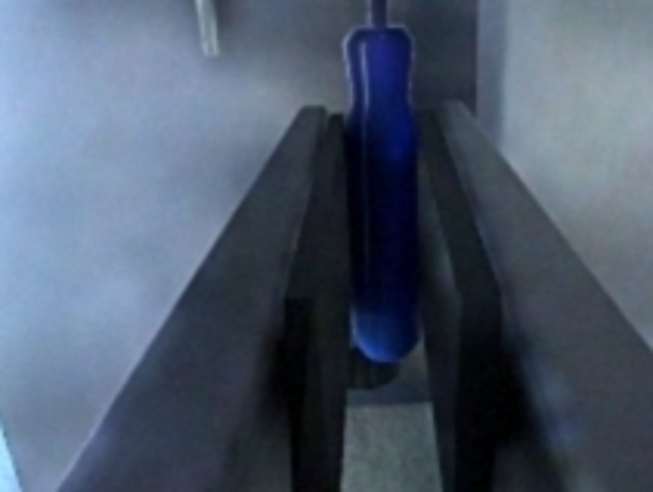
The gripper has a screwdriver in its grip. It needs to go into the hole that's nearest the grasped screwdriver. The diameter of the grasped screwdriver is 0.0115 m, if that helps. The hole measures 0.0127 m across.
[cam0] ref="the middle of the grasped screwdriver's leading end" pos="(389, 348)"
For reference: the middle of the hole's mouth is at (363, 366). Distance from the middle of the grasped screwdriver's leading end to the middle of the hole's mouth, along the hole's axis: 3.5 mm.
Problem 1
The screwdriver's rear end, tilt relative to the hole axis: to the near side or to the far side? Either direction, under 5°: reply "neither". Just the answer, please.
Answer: neither
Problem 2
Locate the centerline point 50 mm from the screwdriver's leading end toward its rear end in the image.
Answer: (379, 27)
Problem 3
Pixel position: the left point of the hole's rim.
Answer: (324, 368)
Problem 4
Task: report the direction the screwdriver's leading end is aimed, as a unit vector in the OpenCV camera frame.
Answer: [0.04, 0.94, 0.35]
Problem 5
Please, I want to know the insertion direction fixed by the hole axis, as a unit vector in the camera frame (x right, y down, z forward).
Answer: [0.04, 0.94, 0.33]
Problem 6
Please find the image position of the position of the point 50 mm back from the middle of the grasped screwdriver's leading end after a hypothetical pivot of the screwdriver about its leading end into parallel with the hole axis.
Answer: (378, 27)
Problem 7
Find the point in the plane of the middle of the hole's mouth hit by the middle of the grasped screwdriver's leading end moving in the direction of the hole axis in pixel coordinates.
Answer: (389, 366)
